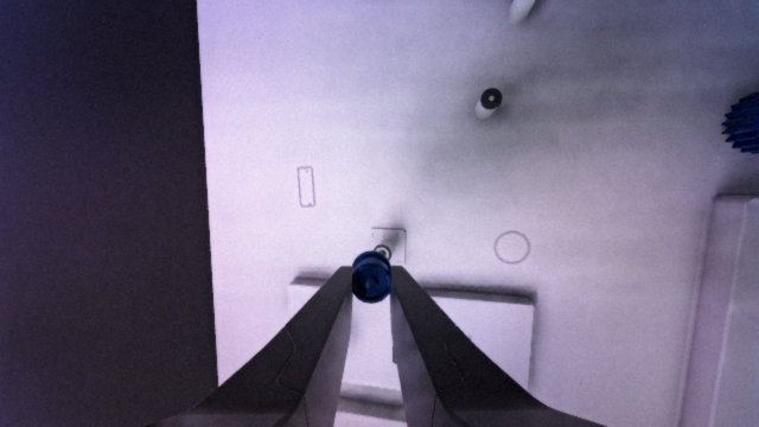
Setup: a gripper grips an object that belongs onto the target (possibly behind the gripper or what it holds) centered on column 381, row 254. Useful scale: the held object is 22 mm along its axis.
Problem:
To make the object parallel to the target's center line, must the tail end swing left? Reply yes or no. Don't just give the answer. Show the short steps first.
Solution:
Leading end at (371, 269)
20 mm back along its center line: (371, 289)
If it were straight, that would be at (357, 289)
The difference has a component of 13.8 px right
At about 3.22 px/mm, that's 13.8 / 3.22 = 4.3 mm
Its tail end leans asin(4.3 / 20) = 12° that way, so its leading end points left
Answer: yes
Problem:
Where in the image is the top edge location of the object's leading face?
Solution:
(371, 250)
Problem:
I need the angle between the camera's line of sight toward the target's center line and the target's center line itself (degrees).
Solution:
18
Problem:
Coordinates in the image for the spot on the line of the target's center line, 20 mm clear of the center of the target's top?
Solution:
(371, 268)
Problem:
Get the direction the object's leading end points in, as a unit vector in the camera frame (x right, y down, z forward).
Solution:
[-0.03, -0.11, 0.99]
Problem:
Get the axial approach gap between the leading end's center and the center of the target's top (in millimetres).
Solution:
19.8
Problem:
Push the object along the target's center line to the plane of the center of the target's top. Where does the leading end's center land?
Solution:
(381, 255)
